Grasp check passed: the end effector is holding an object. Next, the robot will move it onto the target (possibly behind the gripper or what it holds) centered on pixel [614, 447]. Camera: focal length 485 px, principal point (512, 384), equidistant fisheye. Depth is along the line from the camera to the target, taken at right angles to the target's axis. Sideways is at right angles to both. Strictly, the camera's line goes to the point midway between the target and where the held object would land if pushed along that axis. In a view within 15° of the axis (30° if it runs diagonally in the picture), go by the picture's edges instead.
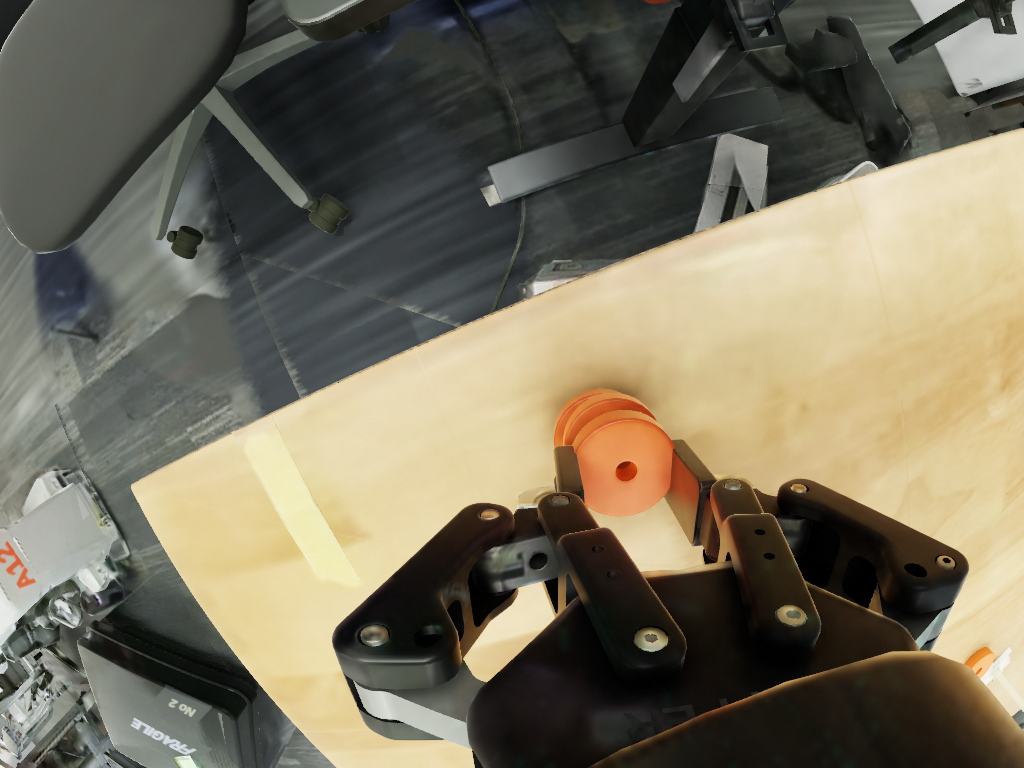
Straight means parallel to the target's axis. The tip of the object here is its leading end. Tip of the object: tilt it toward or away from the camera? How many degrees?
Away, 3°
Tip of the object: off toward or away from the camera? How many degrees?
Toward, 3°
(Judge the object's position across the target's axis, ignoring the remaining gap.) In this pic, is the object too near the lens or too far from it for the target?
Too far
